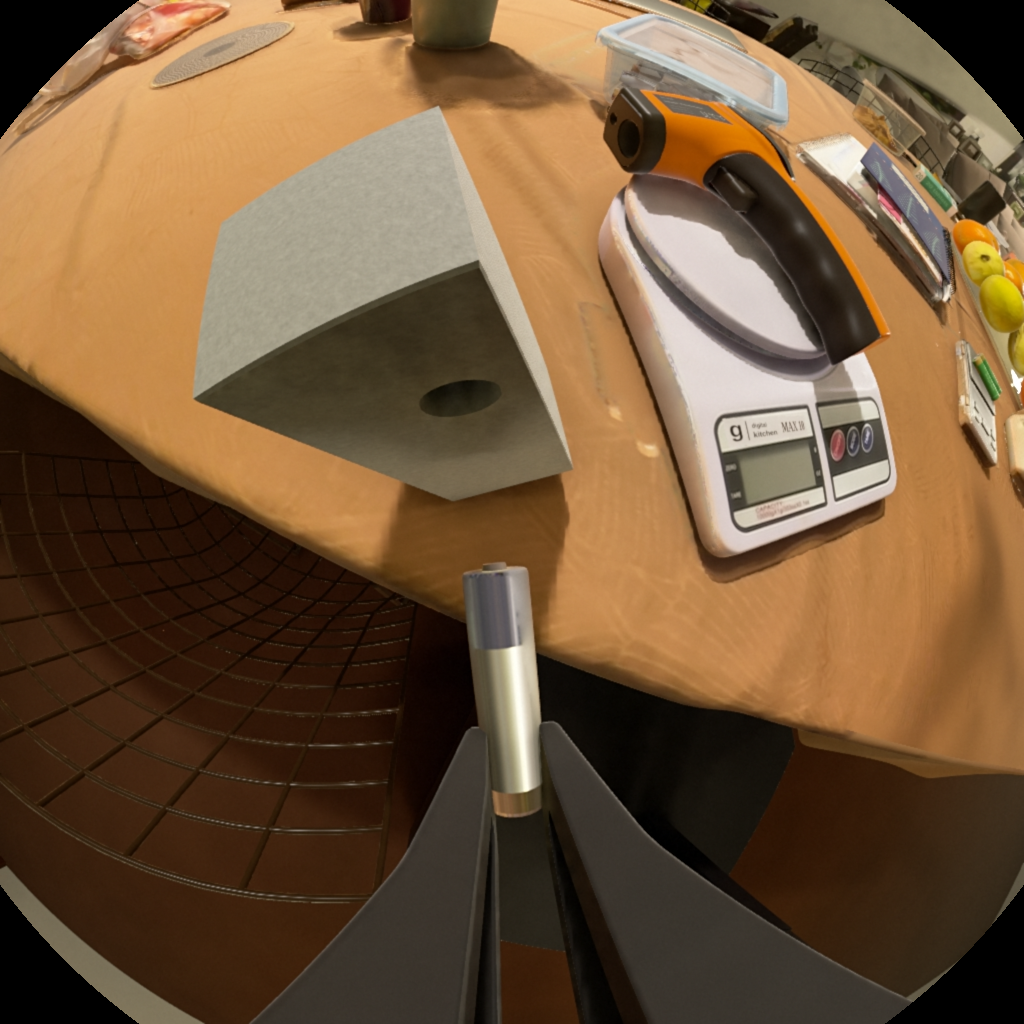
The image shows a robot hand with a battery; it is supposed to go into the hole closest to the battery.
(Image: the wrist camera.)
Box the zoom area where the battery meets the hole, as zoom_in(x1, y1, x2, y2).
zoom_in(360, 350, 850, 840)
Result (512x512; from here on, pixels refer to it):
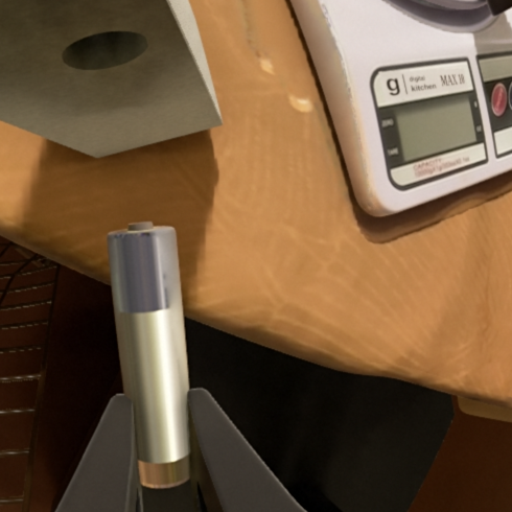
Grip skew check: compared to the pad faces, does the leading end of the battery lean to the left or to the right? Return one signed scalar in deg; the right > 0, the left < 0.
-1.4
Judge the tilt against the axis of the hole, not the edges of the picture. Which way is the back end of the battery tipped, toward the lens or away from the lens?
Away from the lens
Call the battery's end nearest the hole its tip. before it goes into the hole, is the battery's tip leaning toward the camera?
yes
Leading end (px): (140, 222)
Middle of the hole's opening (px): (105, 51)
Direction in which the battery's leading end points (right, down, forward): [-0.09, -0.99, 0.06]
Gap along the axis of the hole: 28.1 mm
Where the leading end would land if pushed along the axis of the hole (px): (105, 52)
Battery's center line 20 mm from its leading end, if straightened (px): (168, 351)
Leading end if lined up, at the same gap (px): (139, 222)
